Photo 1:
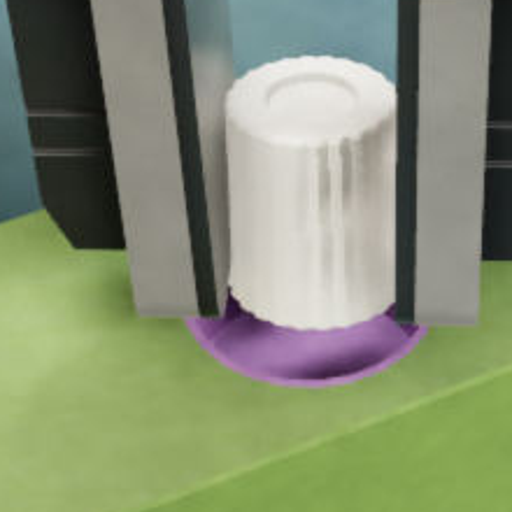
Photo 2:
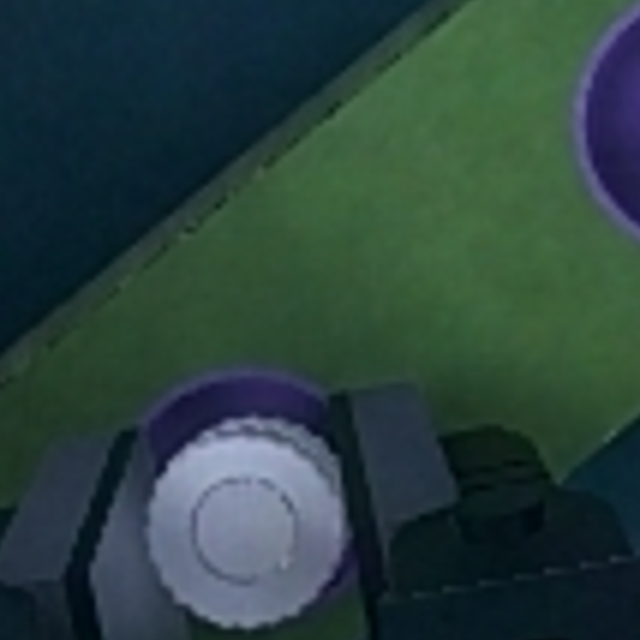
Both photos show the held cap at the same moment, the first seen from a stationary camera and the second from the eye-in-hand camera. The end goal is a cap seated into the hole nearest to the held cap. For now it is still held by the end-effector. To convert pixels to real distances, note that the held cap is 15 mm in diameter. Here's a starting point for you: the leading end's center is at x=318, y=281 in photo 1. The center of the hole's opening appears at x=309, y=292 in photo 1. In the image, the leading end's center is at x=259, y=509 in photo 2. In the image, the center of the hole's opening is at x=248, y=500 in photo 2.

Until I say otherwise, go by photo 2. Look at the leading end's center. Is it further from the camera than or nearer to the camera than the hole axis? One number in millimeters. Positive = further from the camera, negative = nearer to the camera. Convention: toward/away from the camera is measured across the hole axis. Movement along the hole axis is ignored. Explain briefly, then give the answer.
Photo 2: leading end at x=259, y=509, hole at x=248, y=500
Photo 1: leading end at x=318, y=281, hole at x=309, y=292
Let g be the gap along the axis, d the offset away from photo 2's camera, and s the offset to the right in photo 2
s ≈ 0.8 mm
In photo 2 it looks 0.7 mm out along the axis: 0.27 g + 0.96 d - 0.01 s = 0.7
In photo 1 it looks 0.9 mm out along the axis: 0.7 g - 0.69 d - 0.18 s = 0.9
Solving: g = 1.7 mm, d = 0.2 mm
So: 0.2
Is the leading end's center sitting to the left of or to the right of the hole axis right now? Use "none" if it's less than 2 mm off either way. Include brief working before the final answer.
Leading end at x=259, y=509, hole at x=248, y=500
Gap along the axis ≈ 1.8 mm
Pushed straight in, it lands at x=259, y=503
Its miss has a component of 10.4 px to the right
Scale that way ≈ 12.46 px/mm
Offset = 10.4 / 12.46 = 0.8 mm
So: none
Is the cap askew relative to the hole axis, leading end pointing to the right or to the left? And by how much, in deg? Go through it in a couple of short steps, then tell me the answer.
Leading end at x=259, y=509
10 mm back along its center line: x=251, y=520
If it were straight, that would be at x=259, y=545
The difference has a component of 8.4 px to the left
At about 13.5 px/mm, that's 8.4 / 13.5 = 0.6 mm
Its tail end leans asin(0.6 / 10) = 3° that way, so its leading end points to the right
So: 3° right
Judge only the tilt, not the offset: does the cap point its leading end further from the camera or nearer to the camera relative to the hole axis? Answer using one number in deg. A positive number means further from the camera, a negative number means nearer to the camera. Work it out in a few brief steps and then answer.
Leading end at x=259, y=509
10 mm back along its center line: x=251, y=520
If it were straight, that would be at x=259, y=545
The difference has a component of 24.0 px nearer to the camera
At about 12.84 px/mm, that's 24.0 / 12.84 = 1.9 mm
Its tail end leans asin(1.9 / 10) = 11° that way, so its leading end points further from the camera
So: 11
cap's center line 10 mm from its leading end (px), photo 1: x=314, y=180
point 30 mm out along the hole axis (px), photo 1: x=303, y=18
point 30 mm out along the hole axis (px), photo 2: x=247, y=621
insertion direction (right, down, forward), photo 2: [-0.06, -0.05, 1.00]
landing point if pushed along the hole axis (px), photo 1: x=318, y=296
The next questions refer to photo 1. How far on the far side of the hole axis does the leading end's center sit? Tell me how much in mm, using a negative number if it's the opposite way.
-0.4
